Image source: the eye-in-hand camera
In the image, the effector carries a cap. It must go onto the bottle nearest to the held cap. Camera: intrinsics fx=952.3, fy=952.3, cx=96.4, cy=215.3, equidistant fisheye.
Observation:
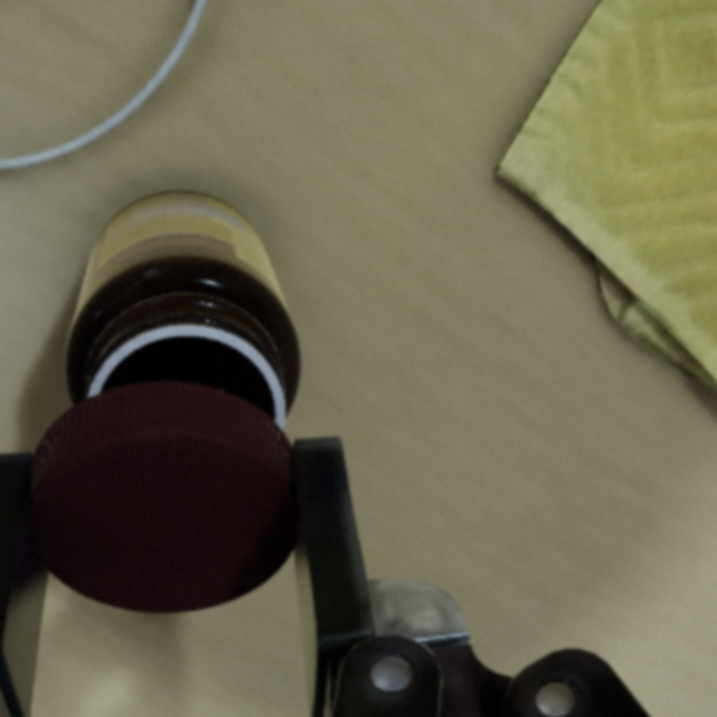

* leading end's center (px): x=164, y=482
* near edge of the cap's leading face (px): x=160, y=380
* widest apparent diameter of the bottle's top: 201 px
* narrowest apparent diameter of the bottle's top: 179 px
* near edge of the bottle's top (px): x=183, y=325
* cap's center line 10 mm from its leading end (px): x=163, y=530
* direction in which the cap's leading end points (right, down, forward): [0.06, -0.49, 0.87]
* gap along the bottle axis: 21.5 mm
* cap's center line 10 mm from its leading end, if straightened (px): x=163, y=516
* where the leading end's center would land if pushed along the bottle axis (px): x=164, y=422
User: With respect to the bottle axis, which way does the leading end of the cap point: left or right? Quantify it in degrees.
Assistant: 0°
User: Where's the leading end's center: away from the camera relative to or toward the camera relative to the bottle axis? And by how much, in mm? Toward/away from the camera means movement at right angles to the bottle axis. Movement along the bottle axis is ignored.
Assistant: away, 0.3 mm
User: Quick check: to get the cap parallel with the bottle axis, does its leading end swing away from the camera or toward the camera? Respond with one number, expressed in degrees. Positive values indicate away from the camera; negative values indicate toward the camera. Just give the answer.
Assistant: 16
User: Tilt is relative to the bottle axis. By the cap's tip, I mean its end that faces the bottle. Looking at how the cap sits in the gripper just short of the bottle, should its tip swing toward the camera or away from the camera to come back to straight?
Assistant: Its tip should swing 16° away from the camera.
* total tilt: 16°
